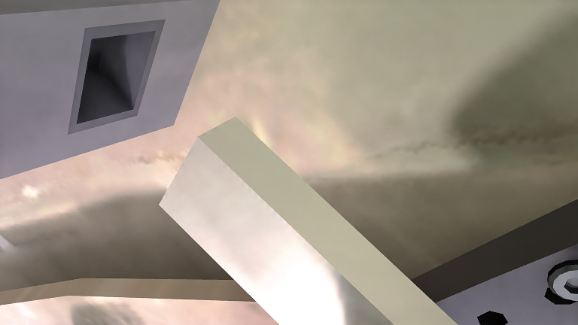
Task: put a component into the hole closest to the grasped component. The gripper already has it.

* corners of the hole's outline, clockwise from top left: [91, 39], [155, 30], [133, 109], [76, 124]
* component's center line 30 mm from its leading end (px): [341, 301]
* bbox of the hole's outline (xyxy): [76, 30, 155, 124]
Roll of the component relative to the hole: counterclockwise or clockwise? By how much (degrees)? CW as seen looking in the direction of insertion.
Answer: clockwise, 4°
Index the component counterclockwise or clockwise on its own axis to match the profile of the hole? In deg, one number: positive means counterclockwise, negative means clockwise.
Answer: +4
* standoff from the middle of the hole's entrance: 23.2 mm
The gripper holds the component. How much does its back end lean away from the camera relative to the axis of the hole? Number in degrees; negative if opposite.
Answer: +9
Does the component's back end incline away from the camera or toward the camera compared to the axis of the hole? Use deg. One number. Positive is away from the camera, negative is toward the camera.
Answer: +9
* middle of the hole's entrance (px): [115, 78]
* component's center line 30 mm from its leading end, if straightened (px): [330, 318]
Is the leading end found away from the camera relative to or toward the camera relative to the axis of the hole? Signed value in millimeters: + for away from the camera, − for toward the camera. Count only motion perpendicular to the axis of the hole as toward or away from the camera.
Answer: -3.7
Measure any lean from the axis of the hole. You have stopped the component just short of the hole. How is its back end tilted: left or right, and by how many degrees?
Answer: Right, 5°
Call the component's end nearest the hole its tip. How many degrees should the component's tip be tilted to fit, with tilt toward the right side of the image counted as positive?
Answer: 5°
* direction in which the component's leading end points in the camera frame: [-0.73, -0.68, 0.11]
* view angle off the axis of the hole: 53°
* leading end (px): [196, 161]
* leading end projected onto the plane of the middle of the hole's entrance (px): [112, 63]
